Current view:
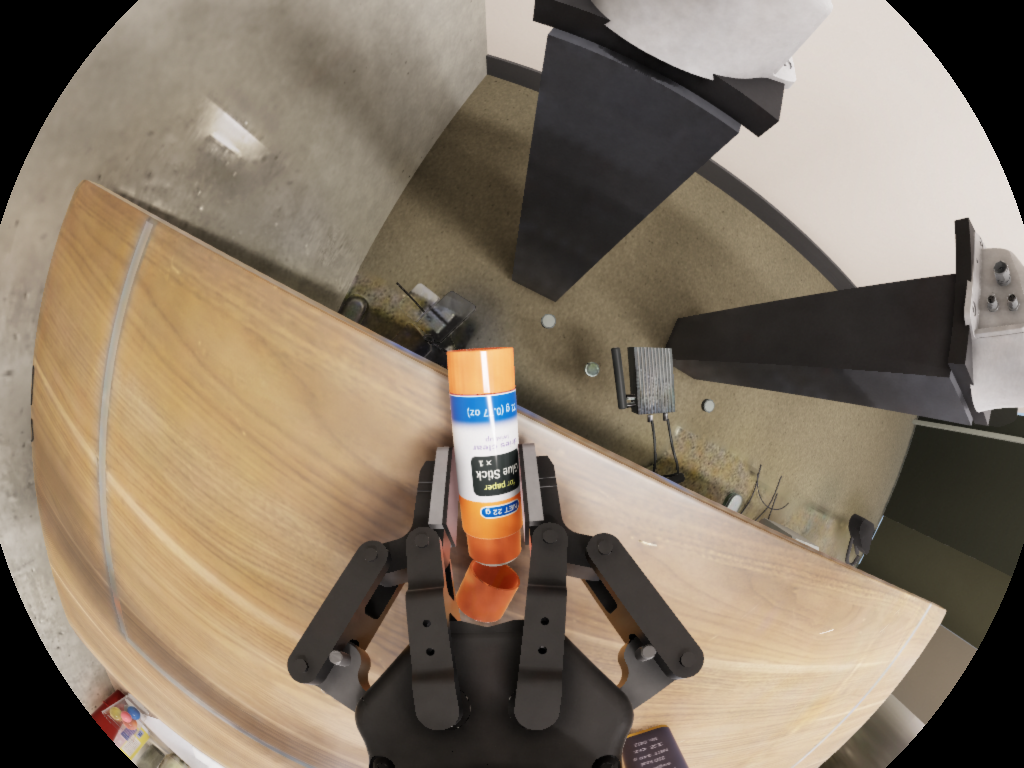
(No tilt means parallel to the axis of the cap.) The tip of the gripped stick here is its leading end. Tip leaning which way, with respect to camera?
Away from the camera.
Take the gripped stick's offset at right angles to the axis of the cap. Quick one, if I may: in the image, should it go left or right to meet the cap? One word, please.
right
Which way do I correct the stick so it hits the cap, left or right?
right
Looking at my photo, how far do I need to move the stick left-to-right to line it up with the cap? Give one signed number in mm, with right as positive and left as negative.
+4.3 mm
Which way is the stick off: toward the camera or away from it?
Toward the camera, 8.5 mm.
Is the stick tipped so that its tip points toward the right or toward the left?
Its tip points toward the right.
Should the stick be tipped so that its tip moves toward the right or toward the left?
Its tip should move toward the left.
